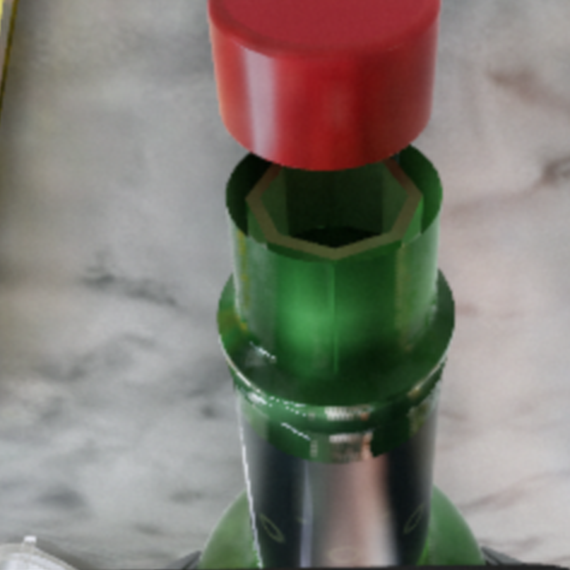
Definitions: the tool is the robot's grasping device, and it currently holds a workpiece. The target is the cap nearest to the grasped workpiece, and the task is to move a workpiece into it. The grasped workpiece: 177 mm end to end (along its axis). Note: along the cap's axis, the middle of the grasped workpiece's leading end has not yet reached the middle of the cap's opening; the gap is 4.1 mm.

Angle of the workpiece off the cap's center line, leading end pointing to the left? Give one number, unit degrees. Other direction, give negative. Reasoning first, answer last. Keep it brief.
Leading end at (334, 186)
50 mm back along its center line: (340, 475)
If it were straight, that would be at (338, 442)
The difference has a component of 1.0 px to the right
At about 7.2 px/mm, that's 1.0 / 7.2 = 0.1 mm
Its back end leans asin(0.1 / 50) = 0° that way
=> 0
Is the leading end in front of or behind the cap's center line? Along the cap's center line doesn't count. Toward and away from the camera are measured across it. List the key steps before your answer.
Leading end at (334, 186), cap at (326, 98)
Gap along the axis ≈ 4.1 mm
Pushed straight in, it lands at (333, 156)
Its miss has a component of 58.6 px toward the viewer
Scale that way ≈ 6.1 px/mm
Offset = 58.6 / 6.1 = 9.6 mm
=> in front
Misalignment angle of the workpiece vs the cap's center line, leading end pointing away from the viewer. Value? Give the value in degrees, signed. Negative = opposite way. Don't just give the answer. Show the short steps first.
Leading end at (334, 186)
50 mm back along its center line: (340, 475)
If it were straight, that would be at (338, 442)
The difference has a component of 34.0 px toward the viewer
At about 7.08 px/mm, that's 34.0 / 7.08 = 4.8 mm
Its back end leans asin(4.8 / 50) = 6° that way, so its leading end points away from the viewer
=> 6
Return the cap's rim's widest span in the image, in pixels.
206
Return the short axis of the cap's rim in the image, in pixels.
126
